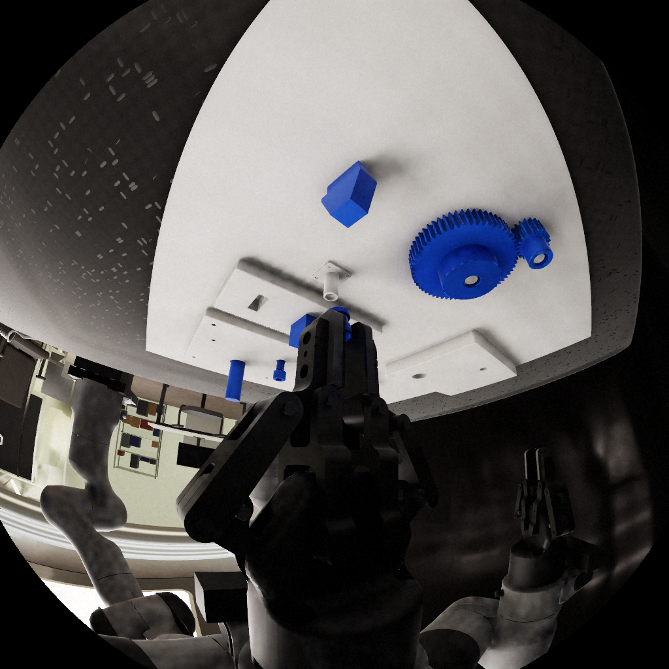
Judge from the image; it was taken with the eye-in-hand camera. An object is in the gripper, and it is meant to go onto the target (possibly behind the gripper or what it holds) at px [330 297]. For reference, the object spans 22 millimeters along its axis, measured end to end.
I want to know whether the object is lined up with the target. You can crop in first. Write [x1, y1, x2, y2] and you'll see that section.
[290, 240, 390, 340]
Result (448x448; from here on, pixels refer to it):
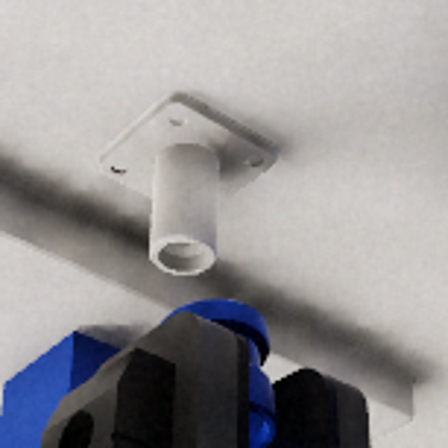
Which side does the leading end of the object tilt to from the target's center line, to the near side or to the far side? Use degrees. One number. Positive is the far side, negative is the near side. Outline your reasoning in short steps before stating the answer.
If it were straight, the object would be seen about 58° from end-on
It's seen about 51° from end-on
Its rear end leans 58 - 51 = 7° to the near side, so its leading end points to the far side
Final answer: 7
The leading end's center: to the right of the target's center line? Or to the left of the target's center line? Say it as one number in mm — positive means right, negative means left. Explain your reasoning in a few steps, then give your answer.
Leading end at (211, 333), target at (183, 257)
Gap along the axis ≈ 10.1 mm
Pushed straight on, it lands at (212, 265)
Its miss has a component of 29.3 px right
Scale that way ≈ 8.11 px/mm
Offset = 29.3 / 8.11 = 3.6 mm
Final answer: 3.6
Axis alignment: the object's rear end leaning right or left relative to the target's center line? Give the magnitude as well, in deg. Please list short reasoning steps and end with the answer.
Leading end at (211, 333)
10 mm back along its center line: (218, 401)
If it were straight, that would be at (209, 407)
The difference has a component of 8.9 px right
At about 8.71 px/mm, that's 8.9 / 8.71 = 1.0 mm
Its rear end leans asin(1.0 / 10) = 6° that way, so its leading end points left
Final answer: Right, 6°
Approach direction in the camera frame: [0.02, -0.88, 0.47]
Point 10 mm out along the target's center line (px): (180, 325)
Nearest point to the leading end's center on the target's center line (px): (180, 326)
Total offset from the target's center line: 3.9 mm
